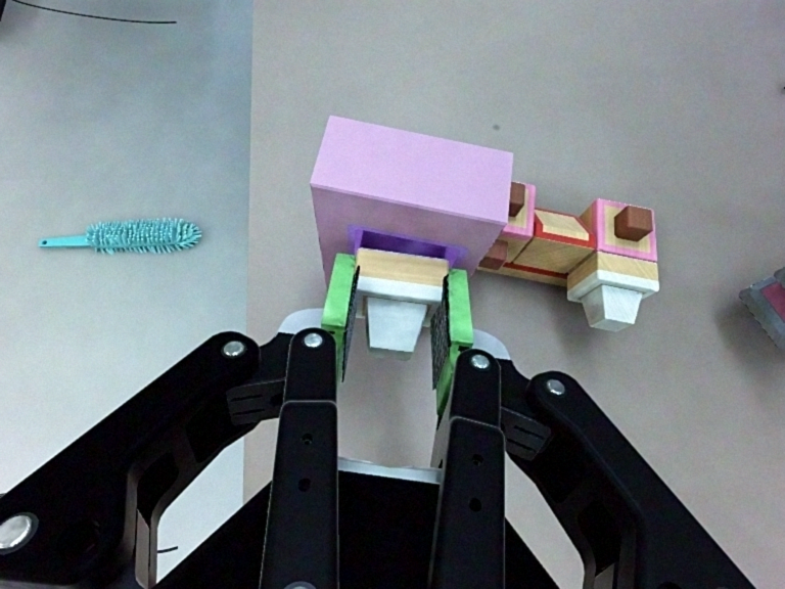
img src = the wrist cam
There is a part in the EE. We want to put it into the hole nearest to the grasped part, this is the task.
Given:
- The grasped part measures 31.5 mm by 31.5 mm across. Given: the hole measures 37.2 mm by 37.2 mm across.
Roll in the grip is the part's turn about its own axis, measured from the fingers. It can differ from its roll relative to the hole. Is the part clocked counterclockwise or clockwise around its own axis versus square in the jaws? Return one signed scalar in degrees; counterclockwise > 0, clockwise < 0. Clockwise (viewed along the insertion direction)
0
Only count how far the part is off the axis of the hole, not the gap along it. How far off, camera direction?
3.3 mm too close to the camera.
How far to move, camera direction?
3.3 mm away from the camera.
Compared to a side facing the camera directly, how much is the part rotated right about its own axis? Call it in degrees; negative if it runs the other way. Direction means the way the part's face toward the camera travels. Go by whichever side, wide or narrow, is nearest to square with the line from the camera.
+3
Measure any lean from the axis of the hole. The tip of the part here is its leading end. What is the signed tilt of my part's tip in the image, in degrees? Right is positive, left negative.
-4°
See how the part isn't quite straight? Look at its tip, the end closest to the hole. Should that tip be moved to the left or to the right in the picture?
Right
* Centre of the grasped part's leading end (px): (399, 270)
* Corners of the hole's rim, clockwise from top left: (354, 228), (461, 249), (439, 288), (354, 272)
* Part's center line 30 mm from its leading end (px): (390, 349)
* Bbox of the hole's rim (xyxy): [354, 228, 461, 288]
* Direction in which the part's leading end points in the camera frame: [0.11, -0.93, 0.35]
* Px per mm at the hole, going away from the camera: 1.1
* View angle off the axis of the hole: 64°
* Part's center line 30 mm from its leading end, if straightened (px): (385, 348)
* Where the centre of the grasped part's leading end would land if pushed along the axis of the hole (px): (401, 258)
